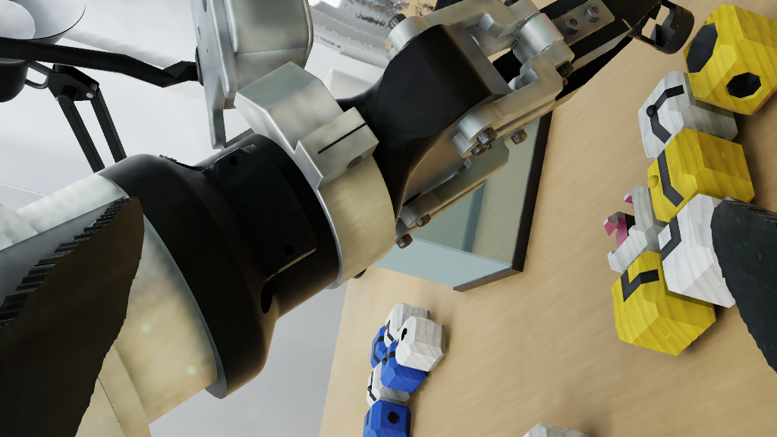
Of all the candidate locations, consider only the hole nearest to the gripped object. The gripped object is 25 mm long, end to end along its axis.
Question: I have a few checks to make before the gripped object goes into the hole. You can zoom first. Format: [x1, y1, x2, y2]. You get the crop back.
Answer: [630, 0, 760, 130]
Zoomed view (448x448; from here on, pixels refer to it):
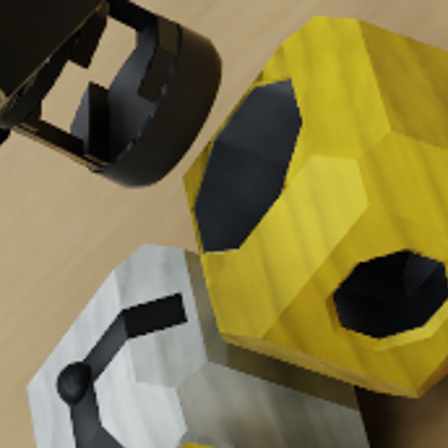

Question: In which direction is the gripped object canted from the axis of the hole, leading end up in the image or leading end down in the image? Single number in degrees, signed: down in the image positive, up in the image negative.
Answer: 7

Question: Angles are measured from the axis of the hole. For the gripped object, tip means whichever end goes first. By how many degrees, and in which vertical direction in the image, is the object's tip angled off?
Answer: 7° down

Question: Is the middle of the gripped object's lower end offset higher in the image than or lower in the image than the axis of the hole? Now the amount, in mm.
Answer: higher, 2.1 mm

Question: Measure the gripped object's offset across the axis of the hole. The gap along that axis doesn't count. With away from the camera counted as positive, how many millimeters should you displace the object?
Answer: -6.1 mm

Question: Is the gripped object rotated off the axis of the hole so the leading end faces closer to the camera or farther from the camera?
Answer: closer

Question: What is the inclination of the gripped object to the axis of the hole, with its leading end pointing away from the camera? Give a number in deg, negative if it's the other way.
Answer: -6

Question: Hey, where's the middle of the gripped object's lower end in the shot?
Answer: [180, 120]

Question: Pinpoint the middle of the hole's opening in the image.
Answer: [245, 165]

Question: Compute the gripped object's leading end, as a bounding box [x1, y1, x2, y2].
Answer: [134, 47, 228, 194]

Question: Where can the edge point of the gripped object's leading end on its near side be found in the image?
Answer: [206, 128]

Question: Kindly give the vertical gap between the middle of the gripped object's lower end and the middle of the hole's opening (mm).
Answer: 5.7 mm

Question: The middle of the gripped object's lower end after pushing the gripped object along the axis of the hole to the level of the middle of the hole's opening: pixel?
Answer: [228, 137]

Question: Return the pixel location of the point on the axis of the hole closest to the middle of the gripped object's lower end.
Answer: [196, 148]
